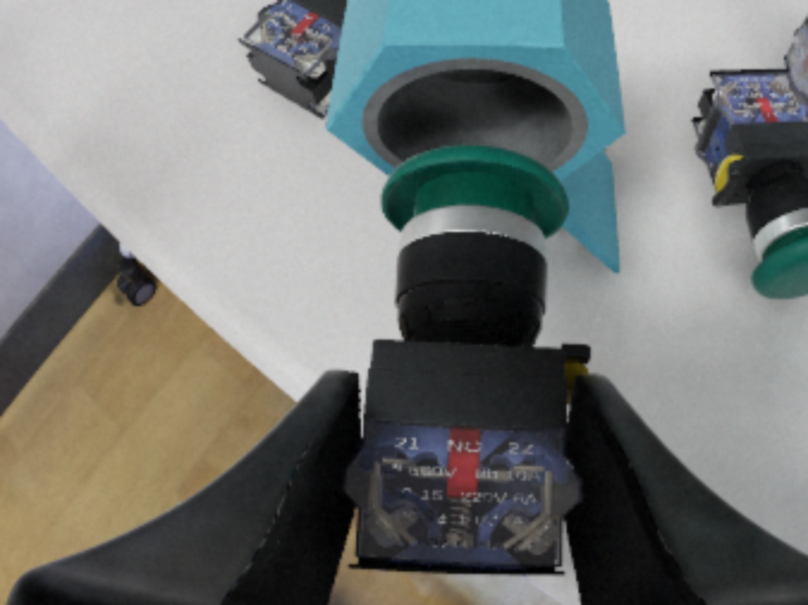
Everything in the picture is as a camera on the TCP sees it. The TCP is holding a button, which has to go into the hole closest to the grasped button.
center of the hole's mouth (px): [474, 131]
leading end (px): [475, 186]
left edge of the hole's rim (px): [377, 129]
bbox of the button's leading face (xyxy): [391, 138, 559, 226]
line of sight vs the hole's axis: 56°
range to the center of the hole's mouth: 15.6 cm
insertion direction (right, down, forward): [0.03, -0.91, 0.41]
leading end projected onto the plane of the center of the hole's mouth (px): [476, 122]
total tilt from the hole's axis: 2°
